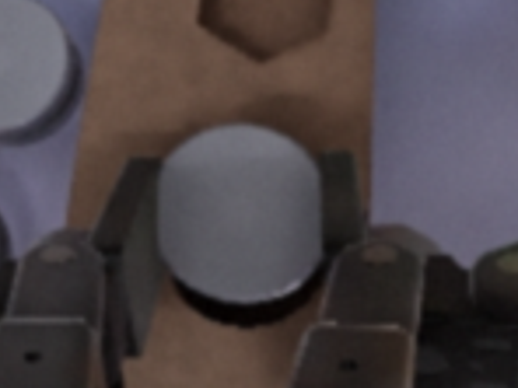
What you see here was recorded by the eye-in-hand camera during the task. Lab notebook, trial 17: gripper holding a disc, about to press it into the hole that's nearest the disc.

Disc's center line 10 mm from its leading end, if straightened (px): (242, 210)
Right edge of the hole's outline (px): (330, 247)
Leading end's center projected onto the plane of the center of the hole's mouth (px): (249, 224)
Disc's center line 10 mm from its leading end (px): (242, 214)
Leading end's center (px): (247, 220)
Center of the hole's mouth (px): (244, 244)

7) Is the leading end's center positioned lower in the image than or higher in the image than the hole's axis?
Higher

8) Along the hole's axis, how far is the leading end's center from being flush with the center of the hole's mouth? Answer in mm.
Hard to tell when looking along the axis: roughly 0 to 19 mm. A look from the side would settle it.

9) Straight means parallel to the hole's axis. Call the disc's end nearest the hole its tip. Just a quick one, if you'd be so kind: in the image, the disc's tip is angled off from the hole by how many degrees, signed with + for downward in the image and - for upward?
-4°

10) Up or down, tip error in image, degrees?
Up 4°
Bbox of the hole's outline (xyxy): [159, 164, 330, 327]
